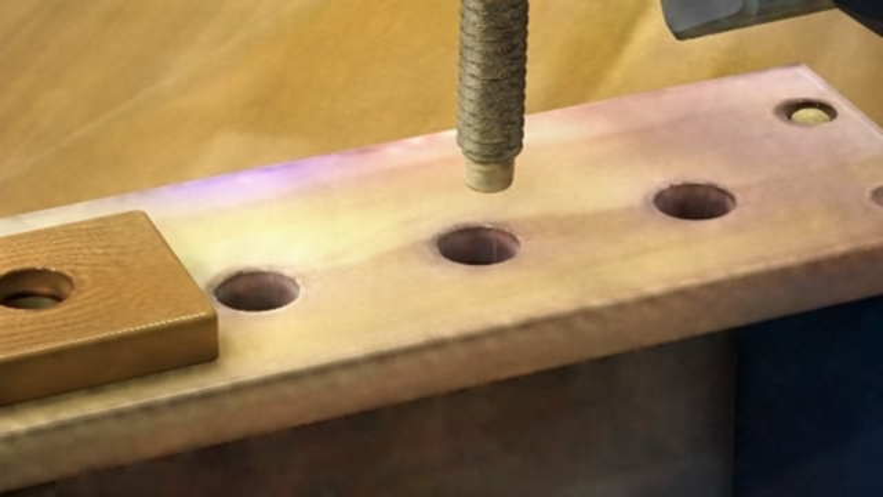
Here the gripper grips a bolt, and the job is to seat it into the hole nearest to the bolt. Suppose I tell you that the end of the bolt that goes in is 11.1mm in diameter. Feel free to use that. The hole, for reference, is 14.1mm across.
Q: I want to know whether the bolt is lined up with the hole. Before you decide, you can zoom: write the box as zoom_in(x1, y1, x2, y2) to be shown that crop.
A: zoom_in(320, 0, 670, 350)
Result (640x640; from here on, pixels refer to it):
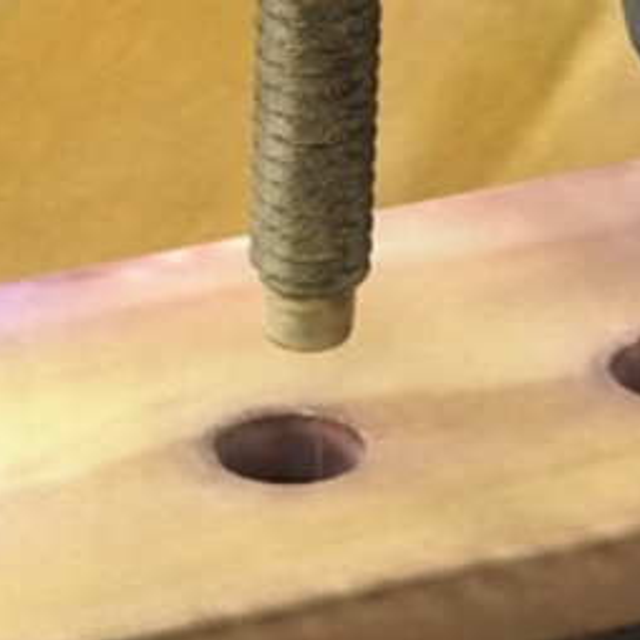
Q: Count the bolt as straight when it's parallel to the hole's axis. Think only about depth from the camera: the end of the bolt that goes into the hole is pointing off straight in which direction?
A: Away from the camera
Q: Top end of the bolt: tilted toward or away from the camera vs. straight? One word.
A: toward
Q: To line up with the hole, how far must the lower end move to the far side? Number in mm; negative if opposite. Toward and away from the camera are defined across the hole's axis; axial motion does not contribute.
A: -2
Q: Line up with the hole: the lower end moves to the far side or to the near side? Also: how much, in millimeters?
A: 2 mm to the near side
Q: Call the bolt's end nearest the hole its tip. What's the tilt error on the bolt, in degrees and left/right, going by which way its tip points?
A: 2° left
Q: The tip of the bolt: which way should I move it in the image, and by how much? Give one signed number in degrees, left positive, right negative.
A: -2°
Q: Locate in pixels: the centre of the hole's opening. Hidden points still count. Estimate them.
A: [290, 446]
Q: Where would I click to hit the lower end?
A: [307, 332]
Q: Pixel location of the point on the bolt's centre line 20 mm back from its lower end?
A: [314, 145]
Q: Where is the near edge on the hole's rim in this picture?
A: [290, 483]
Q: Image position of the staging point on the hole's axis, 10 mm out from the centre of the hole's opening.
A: [289, 351]
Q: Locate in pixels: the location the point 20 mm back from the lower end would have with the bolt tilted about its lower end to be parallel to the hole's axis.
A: [305, 137]
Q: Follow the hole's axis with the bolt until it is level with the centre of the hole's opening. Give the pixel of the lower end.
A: [308, 438]
